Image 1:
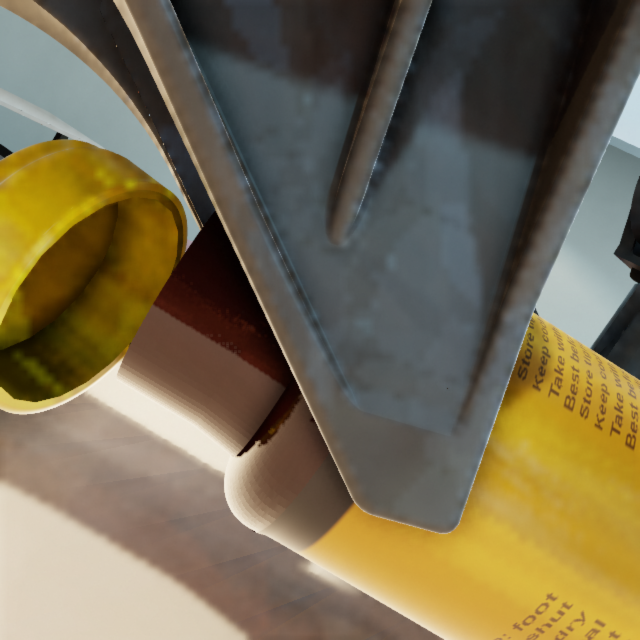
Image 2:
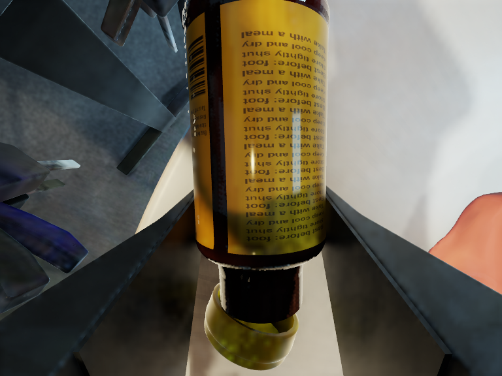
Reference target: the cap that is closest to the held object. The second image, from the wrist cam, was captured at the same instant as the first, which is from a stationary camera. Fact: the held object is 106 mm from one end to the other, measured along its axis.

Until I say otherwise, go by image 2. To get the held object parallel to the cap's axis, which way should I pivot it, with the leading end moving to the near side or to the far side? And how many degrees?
Near side, 8°
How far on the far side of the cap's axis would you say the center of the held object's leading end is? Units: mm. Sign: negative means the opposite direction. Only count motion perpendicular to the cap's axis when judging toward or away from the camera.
-9.4
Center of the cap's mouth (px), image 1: [95, 303]
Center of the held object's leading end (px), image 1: [178, 284]
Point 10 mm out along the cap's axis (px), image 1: [144, 340]
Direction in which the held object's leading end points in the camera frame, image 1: [-0.85, -0.53, -0.09]
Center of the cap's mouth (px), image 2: [256, 303]
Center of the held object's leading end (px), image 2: [261, 296]
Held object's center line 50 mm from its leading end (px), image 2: [258, 172]
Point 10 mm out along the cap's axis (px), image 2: [263, 283]
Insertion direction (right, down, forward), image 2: [-0.33, 0.94, 0.06]
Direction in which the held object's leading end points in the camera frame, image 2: [0.02, 0.99, 0.12]
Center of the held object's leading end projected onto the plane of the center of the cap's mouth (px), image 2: [253, 315]
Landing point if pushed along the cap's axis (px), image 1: [135, 253]
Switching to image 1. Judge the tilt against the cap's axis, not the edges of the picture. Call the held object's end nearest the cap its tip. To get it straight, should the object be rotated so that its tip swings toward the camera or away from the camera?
Away from the camera
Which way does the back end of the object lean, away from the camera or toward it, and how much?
Away from the camera, 20 degrees.
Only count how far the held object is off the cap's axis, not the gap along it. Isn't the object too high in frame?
Yes
